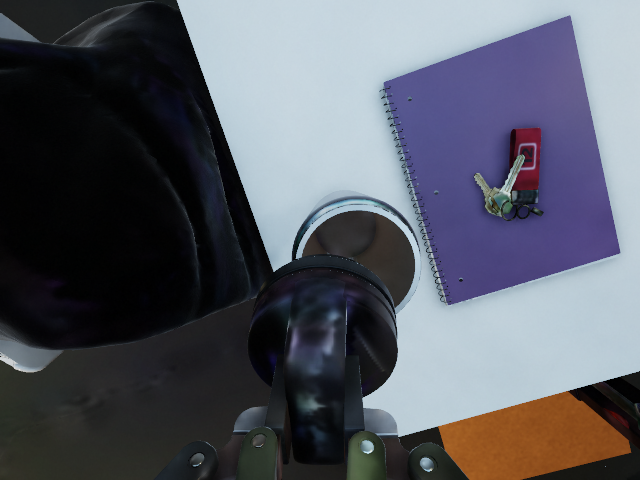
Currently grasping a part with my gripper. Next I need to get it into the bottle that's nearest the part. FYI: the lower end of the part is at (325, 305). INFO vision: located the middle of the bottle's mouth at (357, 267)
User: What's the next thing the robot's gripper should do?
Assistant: Tilt the part's tail end 4° right and 19° closer to the camera, pivoting on its leading end. Move the part 21.5 mm right and 16.5 mm closer to the camera. Then guide it straight in.
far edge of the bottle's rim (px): (362, 321)
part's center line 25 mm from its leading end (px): (322, 336)
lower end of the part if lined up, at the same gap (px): (359, 274)
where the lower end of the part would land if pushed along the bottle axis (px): (325, 296)
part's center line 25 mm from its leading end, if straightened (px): (324, 322)
